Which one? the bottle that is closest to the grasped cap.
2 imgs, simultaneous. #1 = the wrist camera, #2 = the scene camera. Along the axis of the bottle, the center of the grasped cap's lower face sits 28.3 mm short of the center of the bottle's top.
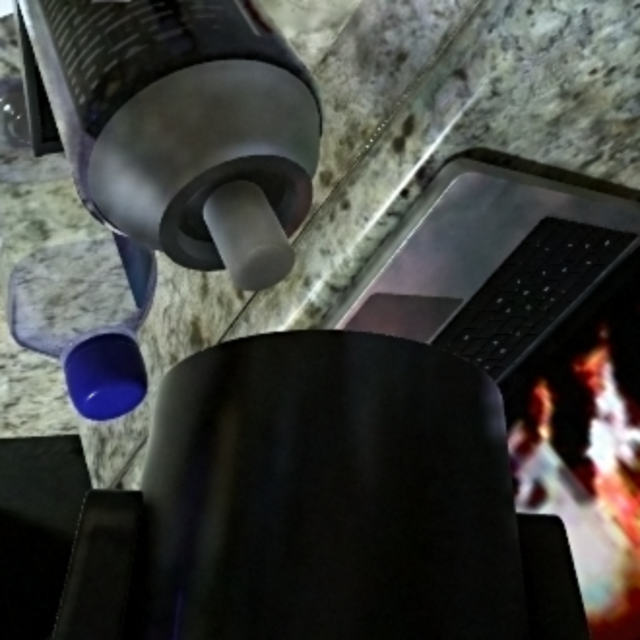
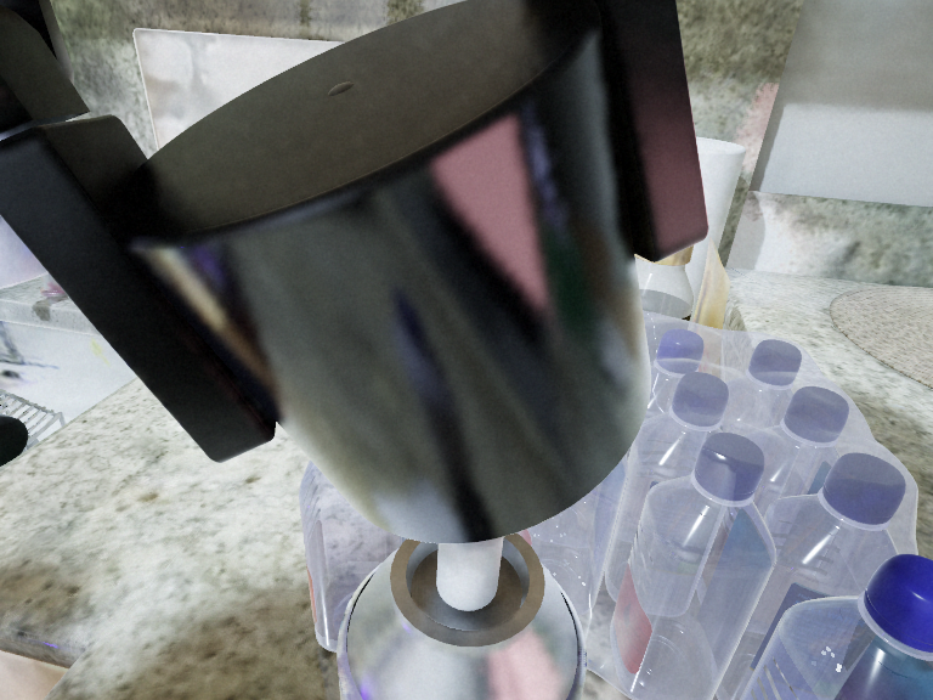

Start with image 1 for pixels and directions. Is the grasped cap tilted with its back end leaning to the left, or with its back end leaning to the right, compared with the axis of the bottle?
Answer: Left

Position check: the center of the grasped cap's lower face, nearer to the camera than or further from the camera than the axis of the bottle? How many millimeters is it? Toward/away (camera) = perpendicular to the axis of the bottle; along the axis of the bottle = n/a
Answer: Nearer, 0.4 mm
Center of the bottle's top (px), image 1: x=265, y=272
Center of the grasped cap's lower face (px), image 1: x=329, y=410
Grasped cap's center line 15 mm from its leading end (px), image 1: x=326, y=515
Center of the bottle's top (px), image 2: x=471, y=520
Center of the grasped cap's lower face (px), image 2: x=478, y=387
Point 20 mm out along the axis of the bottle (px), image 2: x=478, y=431
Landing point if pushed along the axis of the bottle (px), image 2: x=468, y=519
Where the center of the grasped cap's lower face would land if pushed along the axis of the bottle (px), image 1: x=263, y=271

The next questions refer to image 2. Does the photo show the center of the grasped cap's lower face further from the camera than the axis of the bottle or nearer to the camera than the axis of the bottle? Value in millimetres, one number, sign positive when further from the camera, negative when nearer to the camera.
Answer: 0.1
